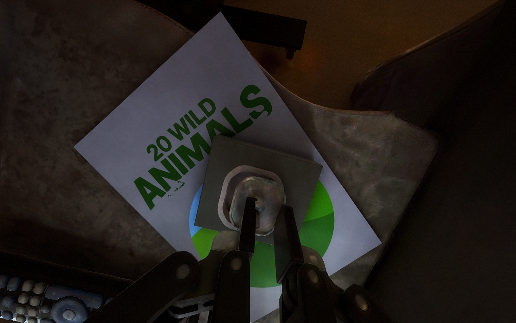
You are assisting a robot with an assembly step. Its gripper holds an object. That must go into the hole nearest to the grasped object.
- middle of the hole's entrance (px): (250, 201)
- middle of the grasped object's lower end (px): (257, 205)
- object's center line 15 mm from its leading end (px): (257, 217)
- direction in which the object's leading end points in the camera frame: [0.00, -0.21, 0.98]
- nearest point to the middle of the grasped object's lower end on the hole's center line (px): (250, 205)
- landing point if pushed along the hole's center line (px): (257, 201)
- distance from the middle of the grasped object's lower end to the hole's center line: 4.9 mm
